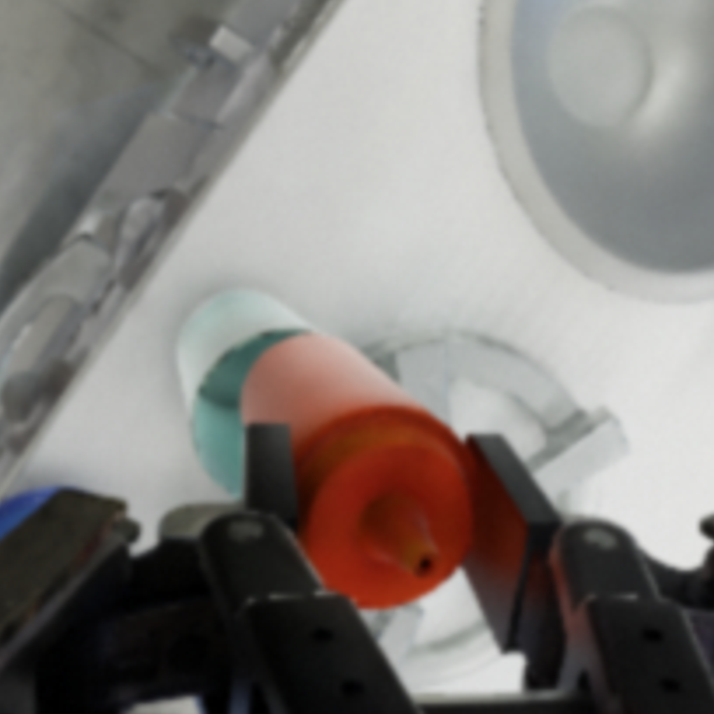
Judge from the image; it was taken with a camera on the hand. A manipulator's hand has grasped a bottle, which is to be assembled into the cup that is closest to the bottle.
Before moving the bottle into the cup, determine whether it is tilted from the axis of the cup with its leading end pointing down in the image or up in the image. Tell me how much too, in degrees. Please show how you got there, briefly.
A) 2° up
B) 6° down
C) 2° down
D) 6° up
Leading end at (309, 402)
50 mm back along its center line: (345, 456)
If it were straight, that would be at (368, 481)
The difference has a component of 24.8 px up in the image
At about 4.74 px/mm, that's 24.8 / 4.74 = 5.2 mm
Its back end leans asin(5.2 / 50) = 6° that way, so its leading end points down in the image
Answer: B

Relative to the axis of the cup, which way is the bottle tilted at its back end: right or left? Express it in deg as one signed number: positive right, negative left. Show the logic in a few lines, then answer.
Leading end at (309, 402)
50 mm back along its center line: (345, 456)
If it were straight, that would be at (368, 481)
The difference has a component of 23.9 px left
At about 4.89 px/mm, that's 23.9 / 4.89 = 4.9 mm
Its back end leans asin(4.9 / 50) = 6° that way, so its leading end points right
Answer: -6

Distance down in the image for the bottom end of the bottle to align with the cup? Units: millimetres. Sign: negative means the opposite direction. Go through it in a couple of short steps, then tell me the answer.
Leading end at (309, 402), cup at (284, 420)
Gap along the axis ≈ 4.4 mm
Pushed straight in, it lands at (305, 397)
Its miss has a component of 22.6 px up in the image
Scale that way ≈ 3.83 px/mm
Offset = 22.6 / 3.83 = 5.9 mm
Answer: 5.9

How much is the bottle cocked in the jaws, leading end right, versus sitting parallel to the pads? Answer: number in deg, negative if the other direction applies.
-3

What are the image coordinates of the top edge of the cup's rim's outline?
(287, 332)

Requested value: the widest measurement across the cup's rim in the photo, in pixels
179 px

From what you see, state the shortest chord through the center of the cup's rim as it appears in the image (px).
163 px

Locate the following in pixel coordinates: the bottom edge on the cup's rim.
(281, 503)

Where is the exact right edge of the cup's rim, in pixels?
(371, 416)

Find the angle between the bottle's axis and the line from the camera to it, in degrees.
15°

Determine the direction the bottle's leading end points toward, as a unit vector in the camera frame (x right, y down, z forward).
[-0.02, -0.16, 0.99]
